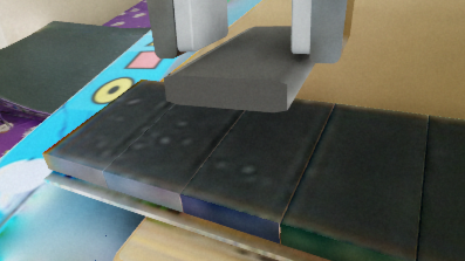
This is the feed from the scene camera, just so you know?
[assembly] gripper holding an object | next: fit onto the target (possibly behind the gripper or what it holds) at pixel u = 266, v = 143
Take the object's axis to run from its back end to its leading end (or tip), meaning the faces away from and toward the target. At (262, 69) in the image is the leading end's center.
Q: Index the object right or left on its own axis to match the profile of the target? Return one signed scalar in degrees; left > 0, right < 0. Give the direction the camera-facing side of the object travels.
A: 6
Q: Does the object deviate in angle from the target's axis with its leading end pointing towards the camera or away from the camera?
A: towards
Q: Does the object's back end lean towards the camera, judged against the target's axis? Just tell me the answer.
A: no
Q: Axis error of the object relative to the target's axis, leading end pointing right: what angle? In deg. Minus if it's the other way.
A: -3
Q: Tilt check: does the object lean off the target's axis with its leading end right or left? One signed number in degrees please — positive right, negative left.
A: -3
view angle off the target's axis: 54°
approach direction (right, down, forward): [0.14, 0.86, 0.50]
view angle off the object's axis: 74°
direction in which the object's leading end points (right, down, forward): [0.07, 0.93, 0.36]
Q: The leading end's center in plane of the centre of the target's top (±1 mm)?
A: no
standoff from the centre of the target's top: 17.3 mm
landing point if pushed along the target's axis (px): (268, 143)
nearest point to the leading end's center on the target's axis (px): (260, 69)
